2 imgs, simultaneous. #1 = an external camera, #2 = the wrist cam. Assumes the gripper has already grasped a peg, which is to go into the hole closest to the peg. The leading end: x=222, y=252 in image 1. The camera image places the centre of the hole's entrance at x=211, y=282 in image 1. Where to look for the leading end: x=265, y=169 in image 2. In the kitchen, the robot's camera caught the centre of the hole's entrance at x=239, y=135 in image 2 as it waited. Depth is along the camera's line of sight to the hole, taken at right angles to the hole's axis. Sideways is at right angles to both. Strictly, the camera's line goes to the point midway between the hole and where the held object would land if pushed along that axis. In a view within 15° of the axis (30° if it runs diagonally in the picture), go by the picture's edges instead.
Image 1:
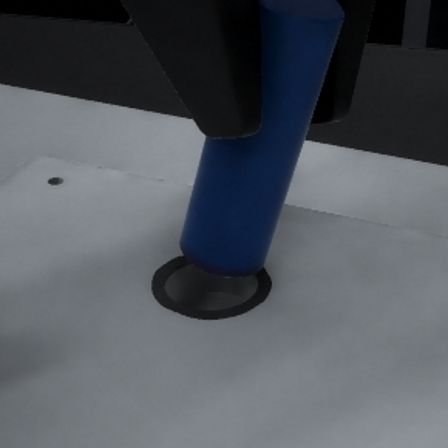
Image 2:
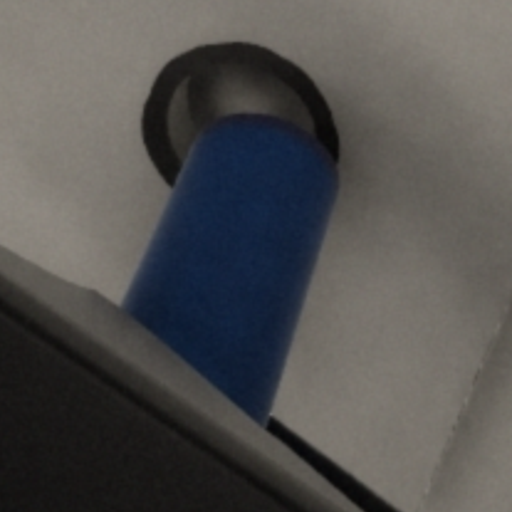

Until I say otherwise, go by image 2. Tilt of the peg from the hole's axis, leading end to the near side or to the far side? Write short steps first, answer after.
If it were straight, the peg would be seen about 32° from end-on
It's seen about 45° from end-on
Its back end leans 45 - 32 = 13° to the far side, so its leading end points to the near side
Answer: Near side
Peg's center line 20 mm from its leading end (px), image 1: x=249, y=160
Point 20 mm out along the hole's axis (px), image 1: x=209, y=186
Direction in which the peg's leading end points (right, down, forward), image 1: [-0.30, 0.77, 0.56]
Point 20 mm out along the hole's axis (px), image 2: x=182, y=229
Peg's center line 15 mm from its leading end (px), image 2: x=226, y=272
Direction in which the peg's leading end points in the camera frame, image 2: [0.30, -0.69, 0.66]
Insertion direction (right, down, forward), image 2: [0.31, -0.49, 0.82]
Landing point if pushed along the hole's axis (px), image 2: x=275, y=151
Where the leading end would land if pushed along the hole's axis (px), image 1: x=222, y=271
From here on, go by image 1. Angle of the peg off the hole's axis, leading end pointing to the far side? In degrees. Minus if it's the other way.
3
